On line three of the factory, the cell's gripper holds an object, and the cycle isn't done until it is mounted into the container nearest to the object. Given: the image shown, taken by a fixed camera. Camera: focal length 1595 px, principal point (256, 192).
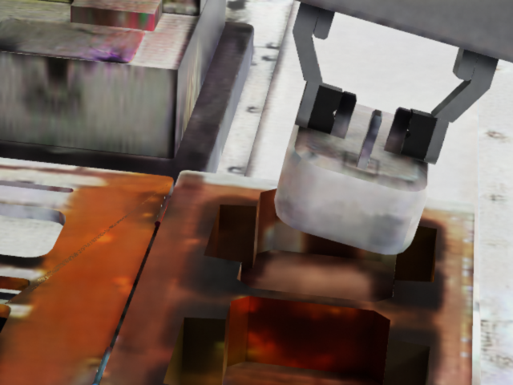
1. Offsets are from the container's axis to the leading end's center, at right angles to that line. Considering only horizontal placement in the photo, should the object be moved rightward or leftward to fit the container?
It should be moved leftward.
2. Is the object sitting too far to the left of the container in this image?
No
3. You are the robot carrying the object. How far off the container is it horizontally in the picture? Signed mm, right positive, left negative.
+6.5 mm
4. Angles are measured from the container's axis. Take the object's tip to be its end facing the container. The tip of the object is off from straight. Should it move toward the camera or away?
away
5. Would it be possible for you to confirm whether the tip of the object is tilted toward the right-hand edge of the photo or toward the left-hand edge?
It is tilted toward the left-hand edge.
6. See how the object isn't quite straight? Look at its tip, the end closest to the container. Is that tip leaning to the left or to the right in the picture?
Left
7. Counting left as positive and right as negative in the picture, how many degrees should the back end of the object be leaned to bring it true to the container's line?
11°
